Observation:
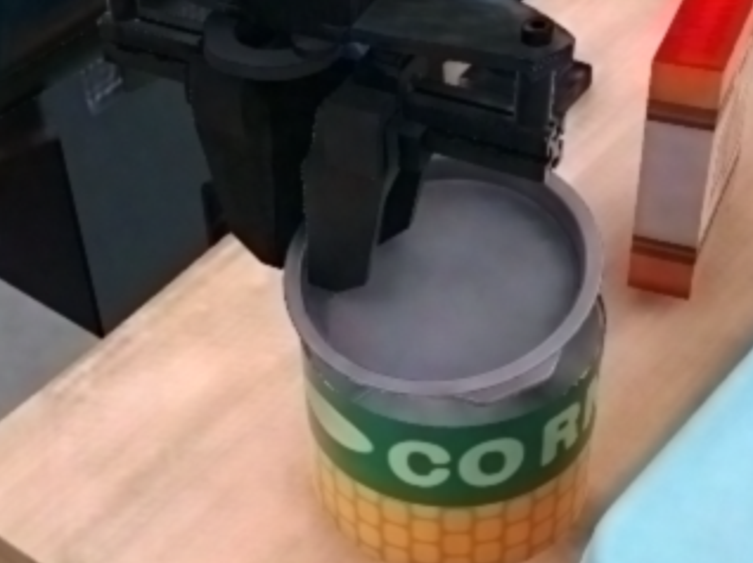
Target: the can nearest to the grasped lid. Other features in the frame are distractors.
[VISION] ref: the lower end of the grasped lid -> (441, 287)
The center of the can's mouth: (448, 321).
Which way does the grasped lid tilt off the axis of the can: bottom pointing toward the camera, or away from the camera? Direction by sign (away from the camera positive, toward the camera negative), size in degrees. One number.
+10
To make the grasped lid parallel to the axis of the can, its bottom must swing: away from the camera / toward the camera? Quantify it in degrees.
Toward, 10°
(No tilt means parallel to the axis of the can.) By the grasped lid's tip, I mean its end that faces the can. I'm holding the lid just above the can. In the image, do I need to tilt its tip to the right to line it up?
No
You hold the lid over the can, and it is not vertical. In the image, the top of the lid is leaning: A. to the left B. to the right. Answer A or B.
A
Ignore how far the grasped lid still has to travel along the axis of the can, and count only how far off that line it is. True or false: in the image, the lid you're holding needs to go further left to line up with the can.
False
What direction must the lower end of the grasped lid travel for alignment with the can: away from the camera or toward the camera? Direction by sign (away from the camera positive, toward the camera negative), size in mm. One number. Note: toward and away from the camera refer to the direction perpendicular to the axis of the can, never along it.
+1.9
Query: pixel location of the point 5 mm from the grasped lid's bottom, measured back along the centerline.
(439, 273)
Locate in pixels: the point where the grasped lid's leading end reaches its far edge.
(440, 184)
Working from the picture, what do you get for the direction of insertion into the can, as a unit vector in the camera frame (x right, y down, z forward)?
[0.15, 0.70, 0.69]
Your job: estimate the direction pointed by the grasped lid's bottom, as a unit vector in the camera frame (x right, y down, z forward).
[0.24, 0.56, 0.79]
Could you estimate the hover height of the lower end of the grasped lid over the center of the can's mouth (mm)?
11.9 mm
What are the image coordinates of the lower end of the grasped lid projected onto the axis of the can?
(449, 281)
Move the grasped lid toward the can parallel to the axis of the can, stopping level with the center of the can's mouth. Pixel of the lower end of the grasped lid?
(441, 327)
